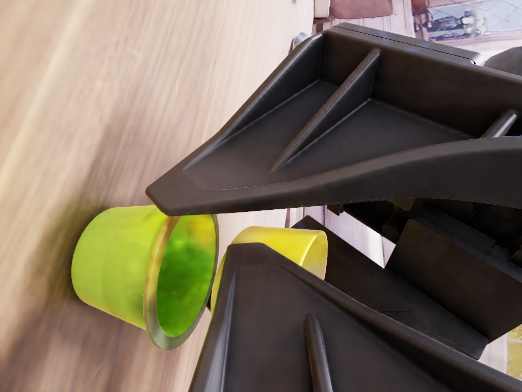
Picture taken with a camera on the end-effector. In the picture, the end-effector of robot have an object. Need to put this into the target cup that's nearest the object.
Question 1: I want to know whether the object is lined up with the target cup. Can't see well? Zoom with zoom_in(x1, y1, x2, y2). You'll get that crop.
zoom_in(80, 100, 360, 380)
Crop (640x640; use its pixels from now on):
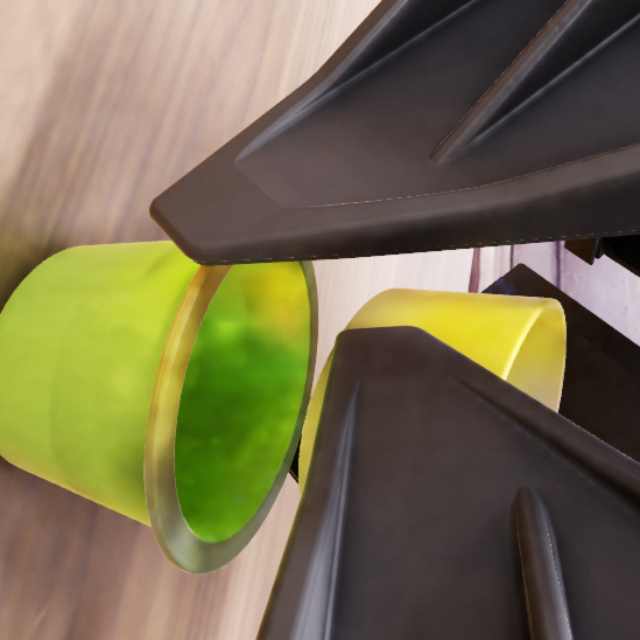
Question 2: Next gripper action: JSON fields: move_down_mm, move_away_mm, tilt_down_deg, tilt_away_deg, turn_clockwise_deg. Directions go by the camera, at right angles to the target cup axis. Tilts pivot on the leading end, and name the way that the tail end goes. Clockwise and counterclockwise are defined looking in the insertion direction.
{"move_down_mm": -0.2, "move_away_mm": -12.2, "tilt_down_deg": -9, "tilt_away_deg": 11, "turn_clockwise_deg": 0}
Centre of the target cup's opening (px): [257, 385]
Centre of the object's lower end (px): [369, 404]
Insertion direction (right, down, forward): [-0.97, -0.10, 0.21]
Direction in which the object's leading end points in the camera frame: [-0.89, -0.19, 0.42]
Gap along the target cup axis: 16.3 mm
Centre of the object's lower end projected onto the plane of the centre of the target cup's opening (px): [283, 390]
